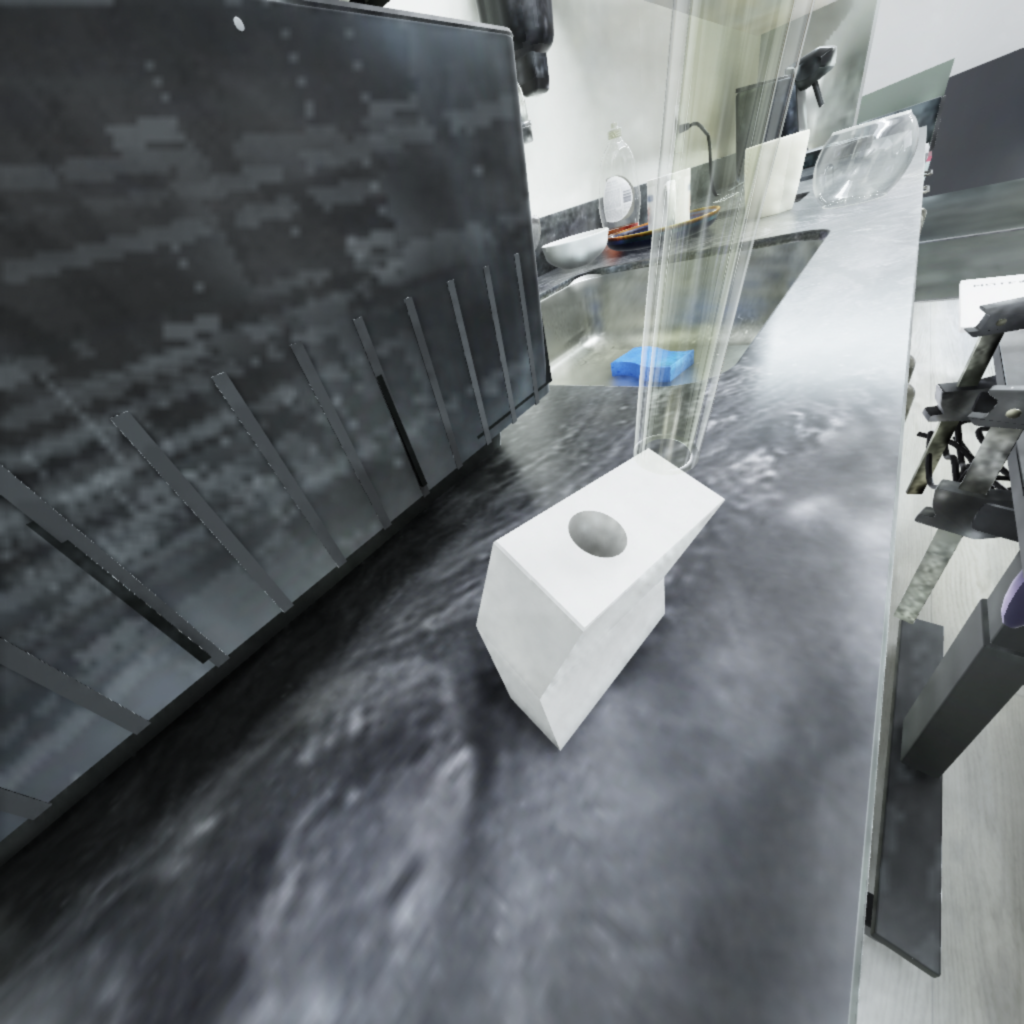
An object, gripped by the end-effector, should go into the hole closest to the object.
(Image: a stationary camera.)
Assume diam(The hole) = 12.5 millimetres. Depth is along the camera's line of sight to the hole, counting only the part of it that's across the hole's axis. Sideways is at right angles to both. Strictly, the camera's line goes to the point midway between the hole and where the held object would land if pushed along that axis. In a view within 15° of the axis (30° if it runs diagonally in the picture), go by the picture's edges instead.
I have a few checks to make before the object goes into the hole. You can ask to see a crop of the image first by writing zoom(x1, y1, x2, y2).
zoom(530, 160, 930, 560)
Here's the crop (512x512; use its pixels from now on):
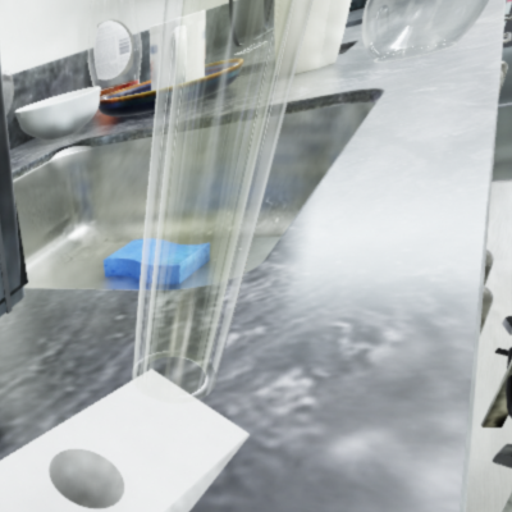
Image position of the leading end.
[173, 377]
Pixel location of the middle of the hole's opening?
[86, 477]
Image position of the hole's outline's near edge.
[72, 502]
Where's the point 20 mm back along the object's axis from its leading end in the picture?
[199, 222]
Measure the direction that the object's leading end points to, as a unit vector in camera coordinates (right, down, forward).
[0.16, 0.66, 0.74]
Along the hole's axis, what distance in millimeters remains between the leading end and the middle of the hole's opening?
22.5 mm
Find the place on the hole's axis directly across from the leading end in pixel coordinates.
[142, 366]
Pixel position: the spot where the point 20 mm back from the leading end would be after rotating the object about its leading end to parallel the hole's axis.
[261, 220]
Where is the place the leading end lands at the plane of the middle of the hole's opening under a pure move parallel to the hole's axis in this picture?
[111, 486]
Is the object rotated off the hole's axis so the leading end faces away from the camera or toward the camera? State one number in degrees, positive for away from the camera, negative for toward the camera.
11
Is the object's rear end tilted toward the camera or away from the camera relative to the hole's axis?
toward
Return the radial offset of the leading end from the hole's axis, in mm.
4.1
